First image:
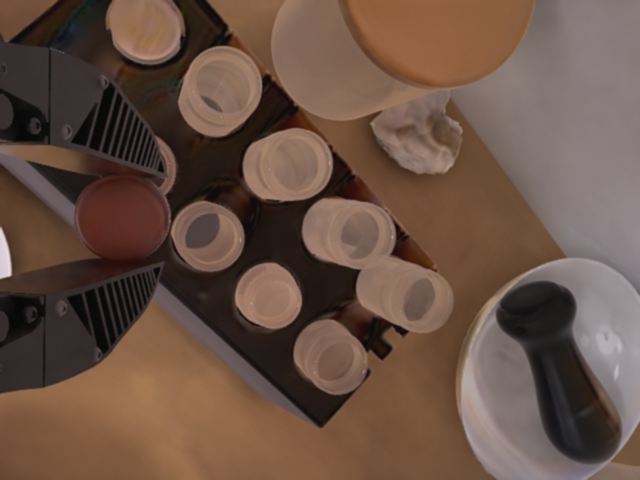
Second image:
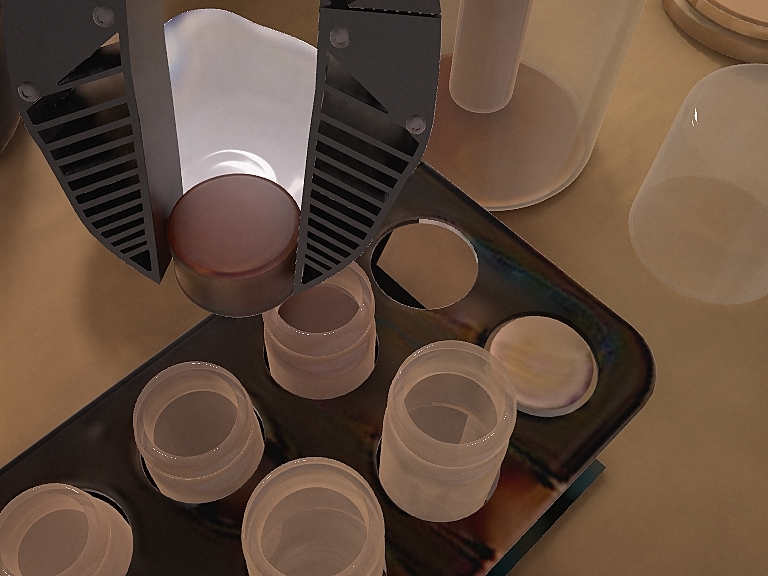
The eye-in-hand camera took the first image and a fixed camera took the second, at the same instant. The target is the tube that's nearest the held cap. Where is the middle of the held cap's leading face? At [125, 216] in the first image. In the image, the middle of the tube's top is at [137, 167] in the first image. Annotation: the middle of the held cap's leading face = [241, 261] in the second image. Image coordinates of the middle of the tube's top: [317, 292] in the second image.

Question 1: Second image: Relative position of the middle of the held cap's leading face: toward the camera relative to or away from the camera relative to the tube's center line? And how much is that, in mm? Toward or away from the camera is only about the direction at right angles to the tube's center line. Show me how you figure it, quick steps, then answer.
Lower end at [241, 261], tube at [317, 292]
Gap along the axis ≈ 6.0 mm
Pushed straight on, it lands at [244, 275]
Its miss has a component of 26.1 px away from the camera
Scale that way ≈ 3.51 px/mm
Offset = 26.1 / 3.51 = 7.4 mm
Answer: away, 7.4 mm
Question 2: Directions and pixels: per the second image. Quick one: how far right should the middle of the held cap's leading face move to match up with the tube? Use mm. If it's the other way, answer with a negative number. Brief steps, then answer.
Lower end at [241, 261], tube at [317, 292]
Gap along the axis ≈ 6.0 mm
Pushed straight on, it lands at [244, 275]
Its miss has a component of 70.6 px left
Scale that way ≈ 4.2 px/mm
Offset = 70.6 / 4.2 = 16.8 mm
Answer: 16.8
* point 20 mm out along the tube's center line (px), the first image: [136, 164]
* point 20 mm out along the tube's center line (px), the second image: [314, 243]
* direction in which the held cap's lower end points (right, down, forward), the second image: [-0.05, 0.54, 0.84]
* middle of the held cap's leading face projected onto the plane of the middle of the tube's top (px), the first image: [126, 215]
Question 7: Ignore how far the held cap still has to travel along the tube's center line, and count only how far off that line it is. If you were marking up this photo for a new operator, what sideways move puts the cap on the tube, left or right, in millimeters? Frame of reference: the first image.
Right, 4.5 mm
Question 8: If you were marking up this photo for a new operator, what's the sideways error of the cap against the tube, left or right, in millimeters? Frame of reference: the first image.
Left, 4.5 mm
